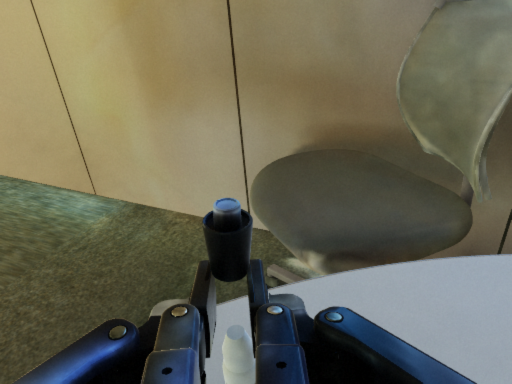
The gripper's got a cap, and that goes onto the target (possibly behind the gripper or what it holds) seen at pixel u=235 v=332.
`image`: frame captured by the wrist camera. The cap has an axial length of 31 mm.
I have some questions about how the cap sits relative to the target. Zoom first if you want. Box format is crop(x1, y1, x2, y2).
crop(150, 164, 370, 384)
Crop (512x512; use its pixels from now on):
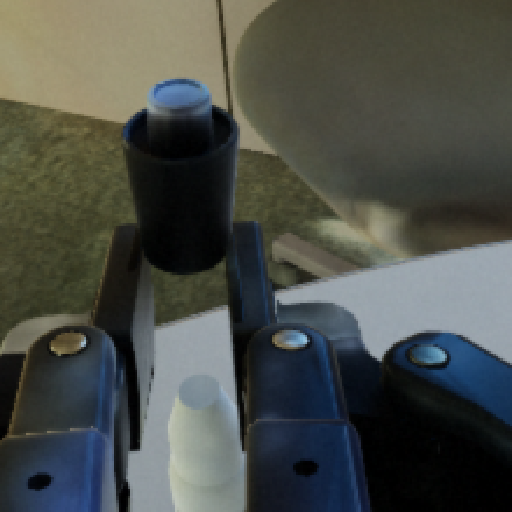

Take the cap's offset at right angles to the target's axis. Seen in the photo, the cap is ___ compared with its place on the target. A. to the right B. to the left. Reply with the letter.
A

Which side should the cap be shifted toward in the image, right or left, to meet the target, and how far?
Left, 1.7 mm

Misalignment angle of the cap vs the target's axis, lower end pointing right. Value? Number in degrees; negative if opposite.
-4

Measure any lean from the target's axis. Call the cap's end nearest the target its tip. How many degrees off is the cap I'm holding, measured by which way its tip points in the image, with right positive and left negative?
-4°

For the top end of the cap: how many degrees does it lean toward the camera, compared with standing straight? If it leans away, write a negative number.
-2°

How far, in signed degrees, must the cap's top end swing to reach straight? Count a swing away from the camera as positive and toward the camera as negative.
-2°

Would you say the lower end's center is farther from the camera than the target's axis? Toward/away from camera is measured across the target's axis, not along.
Yes

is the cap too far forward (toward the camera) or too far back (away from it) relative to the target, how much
too far back, 3.3 mm

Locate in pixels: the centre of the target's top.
(199, 391)

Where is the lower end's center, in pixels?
(186, 245)

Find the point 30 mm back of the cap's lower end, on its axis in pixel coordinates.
(178, 95)

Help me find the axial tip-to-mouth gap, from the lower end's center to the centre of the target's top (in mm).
32.9 mm

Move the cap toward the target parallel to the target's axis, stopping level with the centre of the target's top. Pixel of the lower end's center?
(205, 375)

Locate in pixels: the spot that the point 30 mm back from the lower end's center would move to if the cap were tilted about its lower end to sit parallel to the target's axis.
(165, 100)
